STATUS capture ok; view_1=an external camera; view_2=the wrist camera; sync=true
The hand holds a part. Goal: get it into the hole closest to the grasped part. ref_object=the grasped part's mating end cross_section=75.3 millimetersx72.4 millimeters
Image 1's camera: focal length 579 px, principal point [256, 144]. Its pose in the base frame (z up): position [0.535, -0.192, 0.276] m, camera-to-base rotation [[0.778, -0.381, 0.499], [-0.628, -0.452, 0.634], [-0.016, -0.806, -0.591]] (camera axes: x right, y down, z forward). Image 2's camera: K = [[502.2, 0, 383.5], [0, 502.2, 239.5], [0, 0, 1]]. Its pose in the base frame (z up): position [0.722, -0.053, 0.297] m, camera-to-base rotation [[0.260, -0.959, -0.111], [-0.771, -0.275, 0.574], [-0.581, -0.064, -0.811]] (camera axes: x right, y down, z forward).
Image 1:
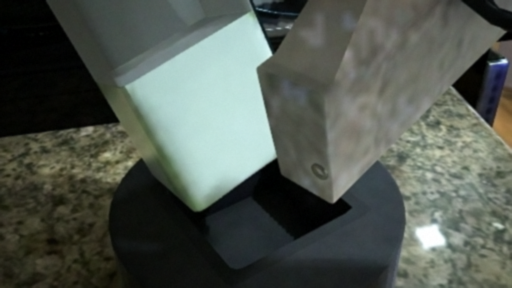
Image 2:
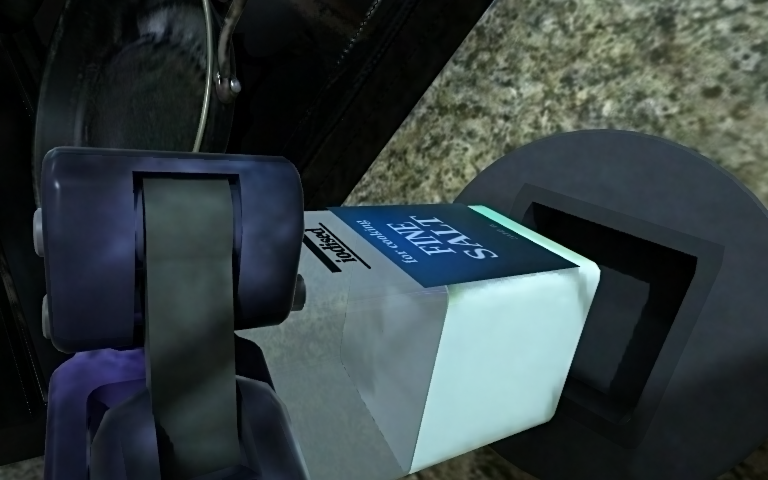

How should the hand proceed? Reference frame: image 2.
Tilt the part's rear end 2.1° toward the top of the picture and 23.9° to the near side, pivoting on its leading end. Roll it 2.0° counterclockwise, as seen from its rear end. Shift the part 0.4 cm toward the bottom of the picture and 2.0 cm to the near side. Then slide it straight in.
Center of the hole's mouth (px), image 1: [256, 198]
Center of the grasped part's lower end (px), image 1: [226, 157]
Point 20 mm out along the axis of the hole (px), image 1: [256, 171]
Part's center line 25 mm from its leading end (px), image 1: [207, 120]
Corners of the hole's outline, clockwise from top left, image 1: [163, 189], [273, 142], [354, 208], [234, 272]
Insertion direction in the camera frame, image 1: [0.02, 0.81, 0.59]
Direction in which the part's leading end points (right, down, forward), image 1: [0.40, 0.80, 0.44]
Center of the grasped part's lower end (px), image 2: [515, 306]
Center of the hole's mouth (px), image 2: [574, 307]
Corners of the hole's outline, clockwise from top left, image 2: [529, 200], [702, 257], [625, 429], [473, 346]
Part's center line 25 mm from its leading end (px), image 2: [473, 314]
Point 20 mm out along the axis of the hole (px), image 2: [561, 309]
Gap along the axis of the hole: 2.2 cm
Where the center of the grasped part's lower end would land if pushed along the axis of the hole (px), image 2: [531, 304]
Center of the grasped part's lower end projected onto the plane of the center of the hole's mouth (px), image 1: [228, 186]
